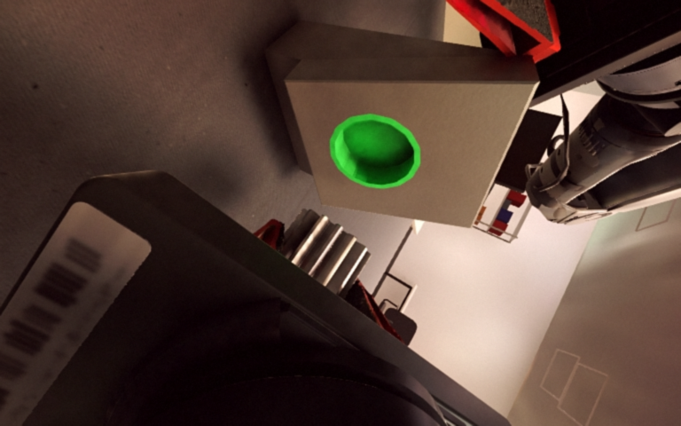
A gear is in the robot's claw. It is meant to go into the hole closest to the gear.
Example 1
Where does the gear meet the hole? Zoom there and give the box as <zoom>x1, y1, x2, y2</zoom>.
<zoom>250, 60, 460, 270</zoom>
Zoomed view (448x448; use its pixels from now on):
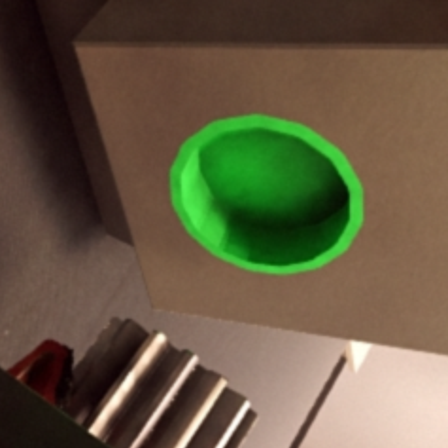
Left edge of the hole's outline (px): [181, 176]
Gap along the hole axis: 41.4 mm
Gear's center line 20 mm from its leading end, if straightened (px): [155, 444]
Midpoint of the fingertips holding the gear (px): [145, 407]
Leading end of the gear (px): [183, 370]
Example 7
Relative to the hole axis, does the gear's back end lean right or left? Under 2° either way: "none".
Left
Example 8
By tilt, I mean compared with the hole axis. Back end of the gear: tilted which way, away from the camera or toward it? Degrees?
Away from the camera, 18°
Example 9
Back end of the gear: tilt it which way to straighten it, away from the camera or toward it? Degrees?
Toward the camera, 18°
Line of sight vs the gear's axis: 79°
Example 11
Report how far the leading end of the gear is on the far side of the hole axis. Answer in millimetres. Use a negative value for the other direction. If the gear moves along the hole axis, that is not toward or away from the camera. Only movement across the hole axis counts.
20.1
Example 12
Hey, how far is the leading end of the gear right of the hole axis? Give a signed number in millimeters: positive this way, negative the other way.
-4.4
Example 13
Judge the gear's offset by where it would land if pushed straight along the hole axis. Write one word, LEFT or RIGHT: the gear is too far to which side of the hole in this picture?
LEFT
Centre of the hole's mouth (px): [262, 205]
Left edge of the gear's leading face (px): [111, 321]
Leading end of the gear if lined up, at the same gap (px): [217, 332]
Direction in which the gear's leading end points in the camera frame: [0.56, -0.79, 0.27]
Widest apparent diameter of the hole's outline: 172 px
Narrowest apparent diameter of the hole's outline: 134 px
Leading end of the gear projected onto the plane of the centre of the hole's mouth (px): [228, 250]
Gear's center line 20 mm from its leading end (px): [135, 440]
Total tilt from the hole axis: 23°
